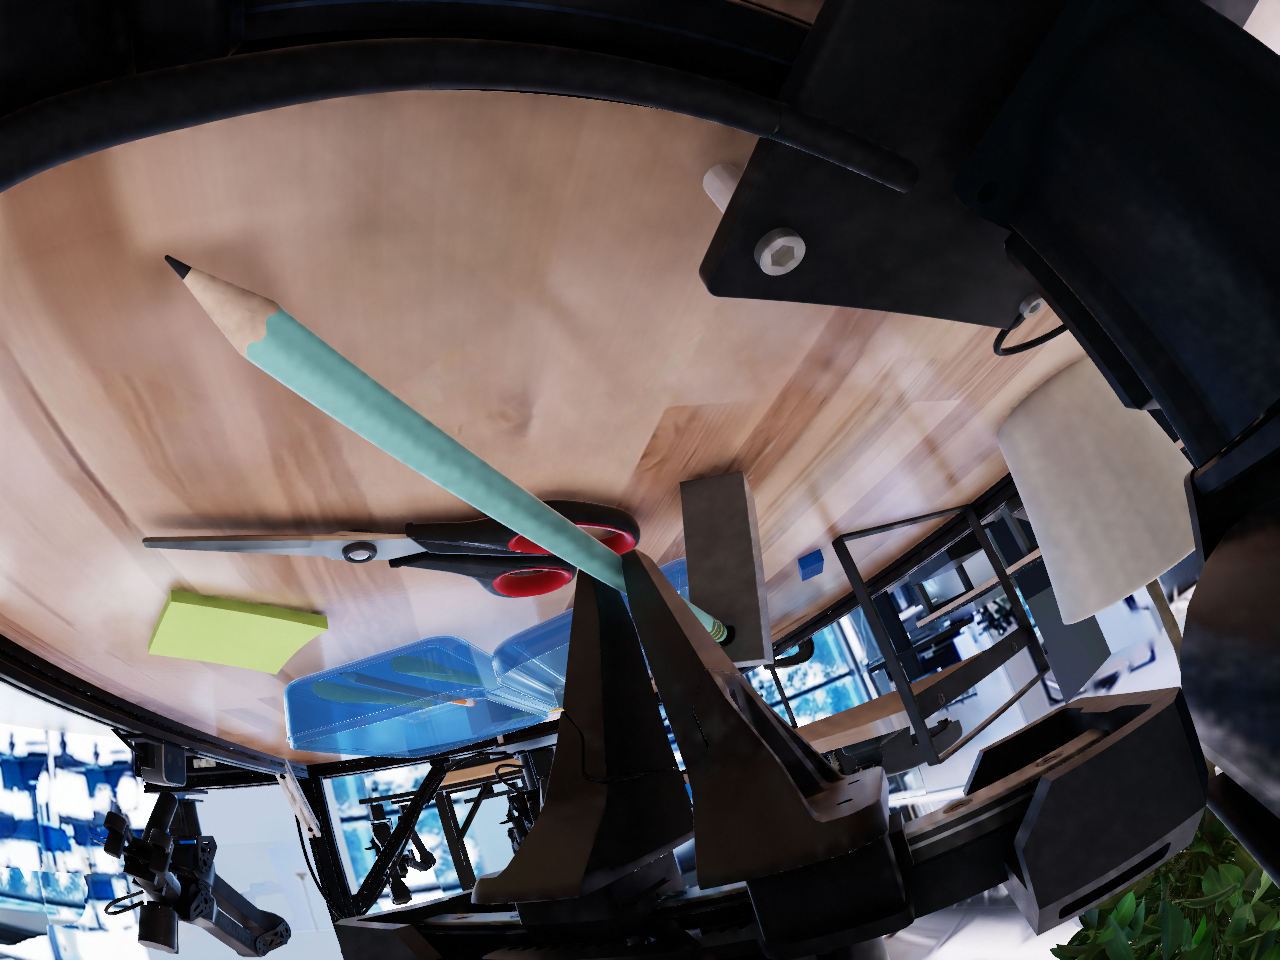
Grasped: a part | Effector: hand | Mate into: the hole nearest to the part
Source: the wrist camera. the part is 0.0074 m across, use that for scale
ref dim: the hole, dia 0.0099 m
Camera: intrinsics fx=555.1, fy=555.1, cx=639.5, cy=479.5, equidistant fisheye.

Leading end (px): [719, 633]
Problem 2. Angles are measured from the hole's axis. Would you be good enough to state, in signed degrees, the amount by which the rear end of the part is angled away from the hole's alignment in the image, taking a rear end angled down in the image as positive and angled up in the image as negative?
-4°
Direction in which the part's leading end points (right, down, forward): [0.41, 0.41, 0.81]
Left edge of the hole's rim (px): [708, 634]
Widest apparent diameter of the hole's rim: 27 px
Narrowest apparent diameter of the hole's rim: 26 px
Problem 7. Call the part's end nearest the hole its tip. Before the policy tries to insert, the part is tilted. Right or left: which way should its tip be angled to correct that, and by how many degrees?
Left, 5 degrees
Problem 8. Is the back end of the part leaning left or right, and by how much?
Left, 5°
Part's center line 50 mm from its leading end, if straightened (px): [685, 615]
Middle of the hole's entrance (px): [722, 633]
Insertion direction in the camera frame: [0.32, 0.36, 0.88]
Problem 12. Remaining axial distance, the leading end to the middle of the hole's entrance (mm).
Can't tell exactly when looking along the axis: about 0 to 5 mm. A look from the side would help.
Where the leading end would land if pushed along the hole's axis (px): [720, 633]
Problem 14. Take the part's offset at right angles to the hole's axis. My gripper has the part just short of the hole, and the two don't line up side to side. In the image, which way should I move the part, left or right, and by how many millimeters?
Right, 0.7 mm
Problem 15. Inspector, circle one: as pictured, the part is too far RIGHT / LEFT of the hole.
Left
